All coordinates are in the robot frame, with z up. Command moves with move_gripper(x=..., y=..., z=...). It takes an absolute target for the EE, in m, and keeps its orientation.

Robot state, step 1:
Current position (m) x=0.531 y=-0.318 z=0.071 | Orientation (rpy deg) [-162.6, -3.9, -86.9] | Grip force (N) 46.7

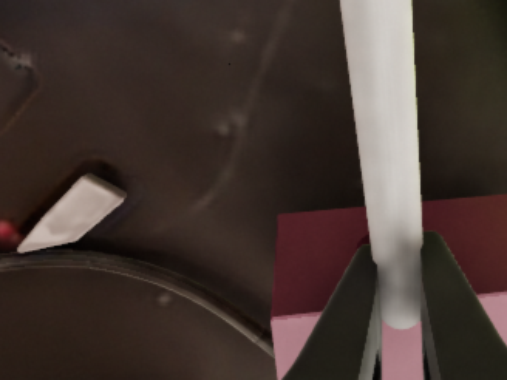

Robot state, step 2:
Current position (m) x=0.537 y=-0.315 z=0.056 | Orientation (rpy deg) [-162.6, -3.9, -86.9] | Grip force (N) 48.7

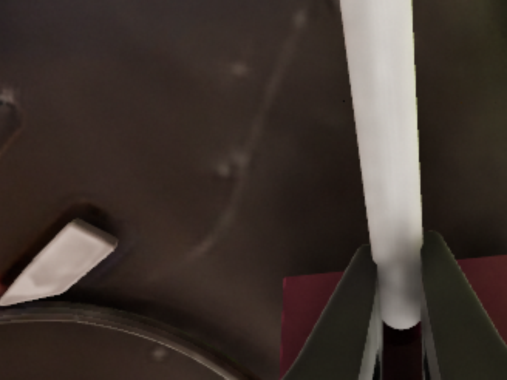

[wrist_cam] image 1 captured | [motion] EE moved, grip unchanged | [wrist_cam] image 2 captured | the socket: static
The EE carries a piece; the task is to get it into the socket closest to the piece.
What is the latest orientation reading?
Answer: [-162.6, -3.9, -86.9]

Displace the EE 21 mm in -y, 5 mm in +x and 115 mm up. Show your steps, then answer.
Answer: Now at x=0.537 y=-0.315 z=0.056
Move by x=0.005 y=-0.021 z=0.115
x: 0.537 + 0.005 = 0.542
y: -0.315 - 0.021 = -0.336
z: 0.056 + 0.115 = 0.171
So: move_gripper(x=0.542, y=-0.336, z=0.171)

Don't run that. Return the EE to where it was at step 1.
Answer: move_gripper(x=0.531, y=-0.318, z=0.071)
